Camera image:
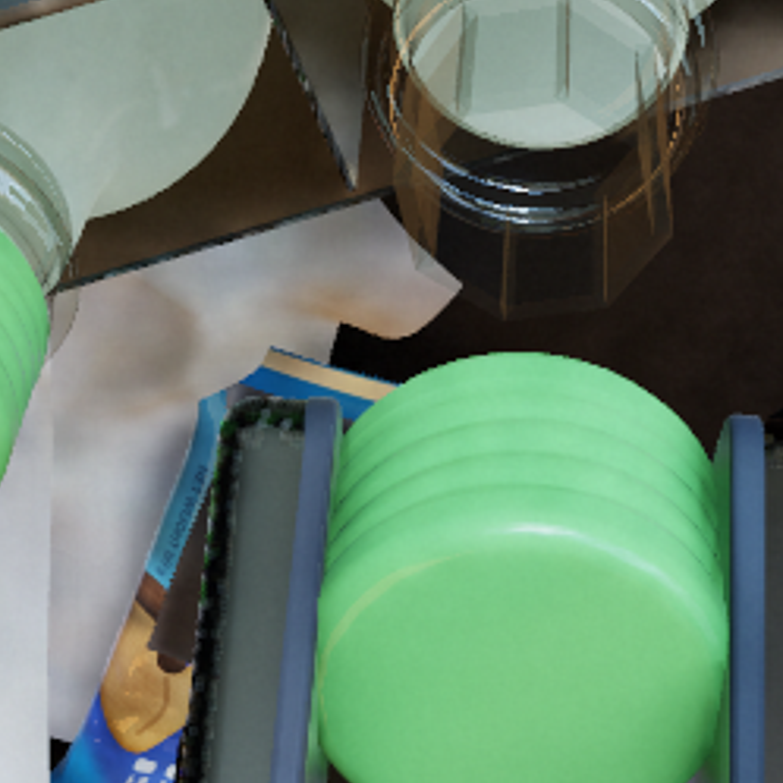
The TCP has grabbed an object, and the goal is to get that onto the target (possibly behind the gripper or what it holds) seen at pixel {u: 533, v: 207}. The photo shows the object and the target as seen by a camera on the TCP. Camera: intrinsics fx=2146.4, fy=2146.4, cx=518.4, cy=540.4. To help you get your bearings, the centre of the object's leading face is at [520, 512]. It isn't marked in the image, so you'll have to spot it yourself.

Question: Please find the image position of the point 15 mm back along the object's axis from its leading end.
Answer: [516, 670]
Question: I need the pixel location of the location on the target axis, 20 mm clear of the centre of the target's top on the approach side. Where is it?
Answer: [525, 377]
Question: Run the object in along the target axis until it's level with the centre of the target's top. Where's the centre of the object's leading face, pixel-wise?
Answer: [531, 260]
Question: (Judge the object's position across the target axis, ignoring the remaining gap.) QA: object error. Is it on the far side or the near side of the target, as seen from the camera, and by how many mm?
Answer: Far side, 5 mm
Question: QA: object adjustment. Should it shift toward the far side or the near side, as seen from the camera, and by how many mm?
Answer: Near side, 5 mm
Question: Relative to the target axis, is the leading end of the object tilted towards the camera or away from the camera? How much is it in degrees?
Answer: Away, 3°
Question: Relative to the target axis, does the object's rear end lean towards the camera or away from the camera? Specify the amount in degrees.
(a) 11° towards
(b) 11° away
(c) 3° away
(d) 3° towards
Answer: d
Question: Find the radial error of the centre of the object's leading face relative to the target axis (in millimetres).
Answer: 5 mm
